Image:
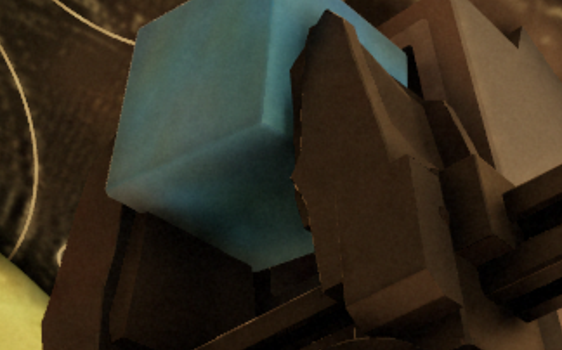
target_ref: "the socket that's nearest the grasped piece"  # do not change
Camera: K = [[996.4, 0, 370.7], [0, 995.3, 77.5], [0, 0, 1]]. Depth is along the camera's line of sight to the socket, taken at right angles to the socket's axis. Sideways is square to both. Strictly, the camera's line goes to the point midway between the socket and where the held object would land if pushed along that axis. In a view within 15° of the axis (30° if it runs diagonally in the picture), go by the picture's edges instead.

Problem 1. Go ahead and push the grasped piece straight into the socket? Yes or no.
No. Turn the grasped piece 10° anticlockwise, as seen from its rear end. Then push it straight in.
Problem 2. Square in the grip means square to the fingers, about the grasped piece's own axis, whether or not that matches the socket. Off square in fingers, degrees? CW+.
+9°
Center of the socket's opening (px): (343, 167)
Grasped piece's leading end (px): (333, 164)
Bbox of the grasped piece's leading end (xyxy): [254, 54, 413, 276]
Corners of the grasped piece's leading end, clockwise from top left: (267, 118), (410, 54), (413, 221), (254, 276)
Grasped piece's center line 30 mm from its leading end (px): (194, 71)
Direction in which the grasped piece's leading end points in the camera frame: [0.61, 0.48, 0.63]
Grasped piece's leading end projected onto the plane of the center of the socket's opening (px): (342, 170)
